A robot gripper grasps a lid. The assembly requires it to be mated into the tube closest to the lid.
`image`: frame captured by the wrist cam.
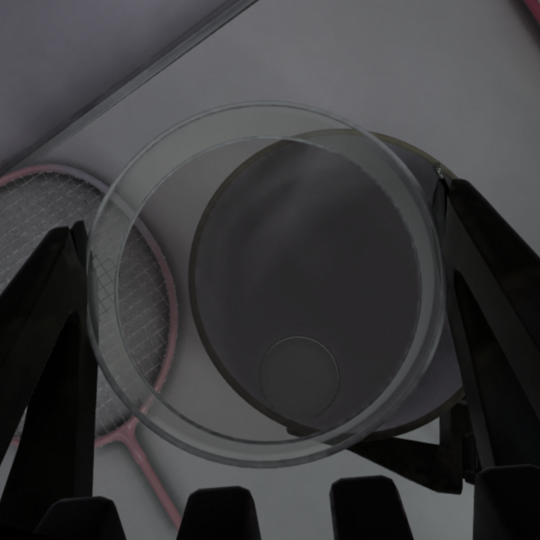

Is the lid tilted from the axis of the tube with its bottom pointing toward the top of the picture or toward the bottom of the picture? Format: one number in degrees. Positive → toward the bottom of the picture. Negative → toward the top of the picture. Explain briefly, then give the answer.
Bottom at (264, 279)
10 mm back along its center line: (260, 270)
If it were straight, that would be at (262, 268)
The difference has a component of 2.3 px toward the bottom of the picture
At about 5.35 px/mm, that's 2.3 / 5.35 = 0.4 mm
Its upper end leans asin(0.4 / 10) = 2° that way, so its bottom points toward the top of the picture
Final answer: -2

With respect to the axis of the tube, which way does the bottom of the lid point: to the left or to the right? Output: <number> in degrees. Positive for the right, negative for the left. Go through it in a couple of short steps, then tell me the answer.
Bottom at (264, 279)
10 mm back along its center line: (260, 270)
If it were straight, that would be at (262, 268)
The difference has a component of 2.6 px to the left
At about 5.42 px/mm, that's 2.6 / 5.42 = 0.5 mm
Its upper end leans asin(0.5 / 10) = 3° that way, so its bottom points to the right
Final answer: 3

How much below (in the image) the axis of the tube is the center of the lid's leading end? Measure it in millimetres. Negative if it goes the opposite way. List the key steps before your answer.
Bottom at (264, 279), tube at (344, 271)
Gap along the axis ≈ 4.6 mm
Pushed straight in, it lands at (265, 283)
Its miss has a component of 11.6 px toward the bottom of the picture
Scale that way ≈ 4.81 px/mm
Offset = 11.6 / 4.81 = 2.4 mm
Final answer: 2.4
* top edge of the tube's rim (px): (336, 133)
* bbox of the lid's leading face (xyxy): [114, 137, 421, 445]
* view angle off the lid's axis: 10°
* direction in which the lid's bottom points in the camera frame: [0.11, 0.31, 0.95]
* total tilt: 4°
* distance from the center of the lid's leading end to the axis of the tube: 16.5 mm
